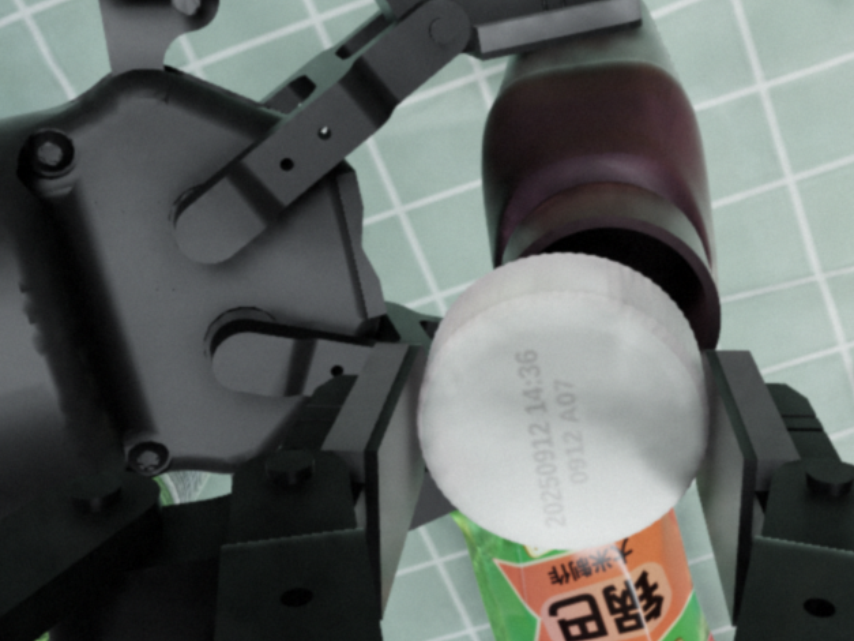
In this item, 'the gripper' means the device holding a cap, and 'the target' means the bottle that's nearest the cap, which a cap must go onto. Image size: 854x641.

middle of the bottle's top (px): (607, 323)
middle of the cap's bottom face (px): (564, 377)
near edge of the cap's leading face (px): (559, 250)
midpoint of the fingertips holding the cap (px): (560, 421)
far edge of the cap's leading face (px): (569, 492)
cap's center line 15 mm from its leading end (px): (562, 431)
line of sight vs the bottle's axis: 25.0 degrees
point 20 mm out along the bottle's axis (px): (612, 386)
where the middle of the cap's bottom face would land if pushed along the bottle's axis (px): (564, 367)
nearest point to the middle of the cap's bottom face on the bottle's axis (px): (608, 332)
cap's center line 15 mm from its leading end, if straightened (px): (564, 428)
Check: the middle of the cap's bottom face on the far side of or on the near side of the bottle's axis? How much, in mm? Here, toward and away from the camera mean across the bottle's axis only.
far side, 7.2 mm
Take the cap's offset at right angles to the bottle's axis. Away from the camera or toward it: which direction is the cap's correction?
Toward the camera.
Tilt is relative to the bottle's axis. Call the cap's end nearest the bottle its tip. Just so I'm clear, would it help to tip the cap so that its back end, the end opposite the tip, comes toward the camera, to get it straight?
Yes
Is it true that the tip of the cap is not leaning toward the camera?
No
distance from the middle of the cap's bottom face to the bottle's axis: 9.9 mm
